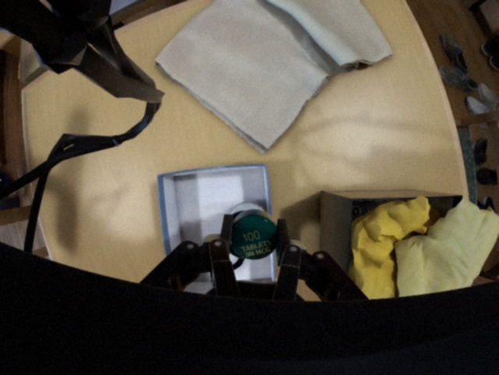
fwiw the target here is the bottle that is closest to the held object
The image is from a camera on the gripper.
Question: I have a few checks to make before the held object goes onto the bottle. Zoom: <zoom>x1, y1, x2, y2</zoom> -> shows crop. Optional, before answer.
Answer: <zoom>210, 180, 310, 280</zoom>
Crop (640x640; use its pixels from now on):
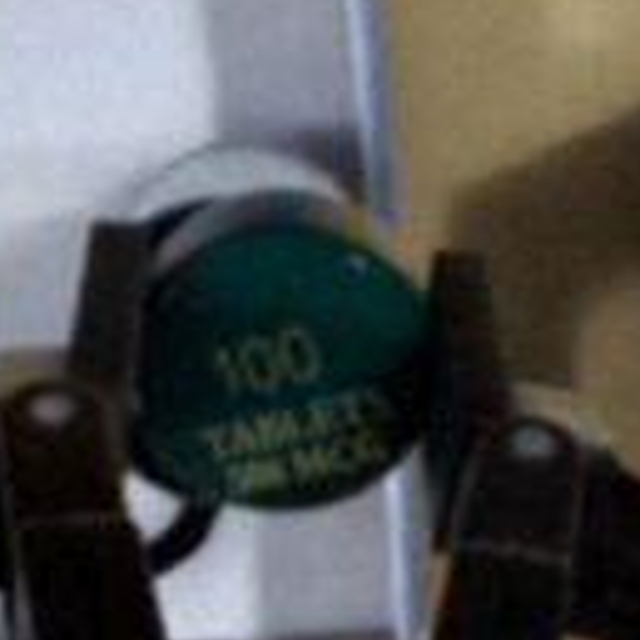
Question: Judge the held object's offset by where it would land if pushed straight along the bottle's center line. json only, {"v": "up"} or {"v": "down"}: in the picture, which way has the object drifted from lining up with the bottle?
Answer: {"v": "up"}
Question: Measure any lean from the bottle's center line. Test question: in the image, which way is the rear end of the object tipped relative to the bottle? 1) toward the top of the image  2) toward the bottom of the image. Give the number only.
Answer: 2
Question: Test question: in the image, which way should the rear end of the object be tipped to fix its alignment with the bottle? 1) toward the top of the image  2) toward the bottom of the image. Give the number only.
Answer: 1
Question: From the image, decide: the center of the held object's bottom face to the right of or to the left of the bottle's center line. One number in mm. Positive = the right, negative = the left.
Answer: +8.4
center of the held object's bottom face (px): (282, 325)
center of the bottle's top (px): (223, 400)
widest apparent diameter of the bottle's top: 218 px
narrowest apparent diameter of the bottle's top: 208 px
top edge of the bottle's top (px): (222, 293)
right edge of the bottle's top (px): (332, 401)
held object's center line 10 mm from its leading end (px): (282, 355)
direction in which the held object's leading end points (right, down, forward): [0.01, -0.23, 0.97]
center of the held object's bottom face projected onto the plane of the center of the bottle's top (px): (282, 310)
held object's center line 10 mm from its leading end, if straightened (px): (281, 342)
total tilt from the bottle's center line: 10°
